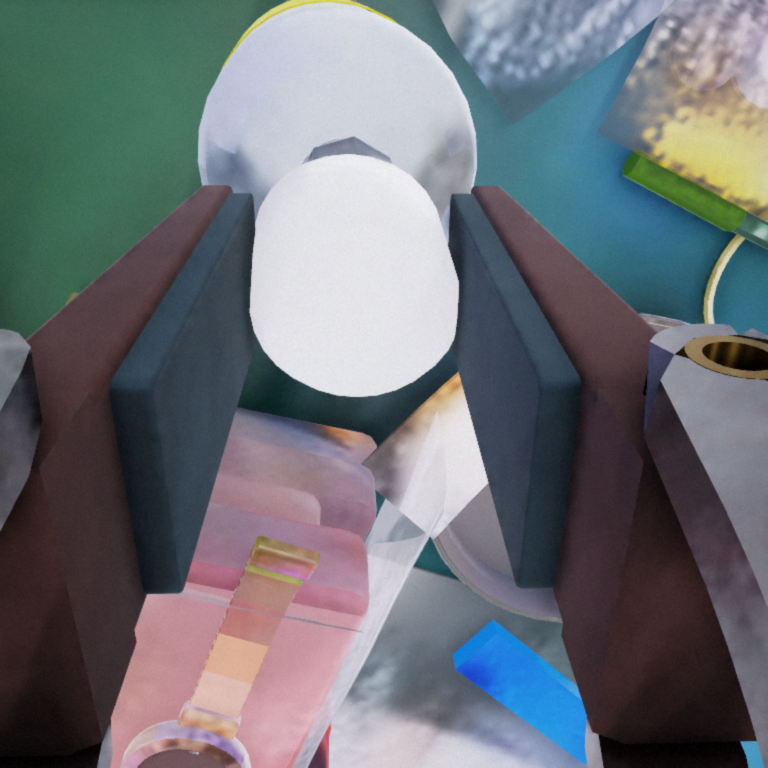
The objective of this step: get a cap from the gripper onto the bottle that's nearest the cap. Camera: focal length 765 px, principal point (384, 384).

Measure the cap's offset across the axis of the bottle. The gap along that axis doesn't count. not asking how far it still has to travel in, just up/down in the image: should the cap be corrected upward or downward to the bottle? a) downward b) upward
a

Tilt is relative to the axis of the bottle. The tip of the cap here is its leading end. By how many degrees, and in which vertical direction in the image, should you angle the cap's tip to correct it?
13° down

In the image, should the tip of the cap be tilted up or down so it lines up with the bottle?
down
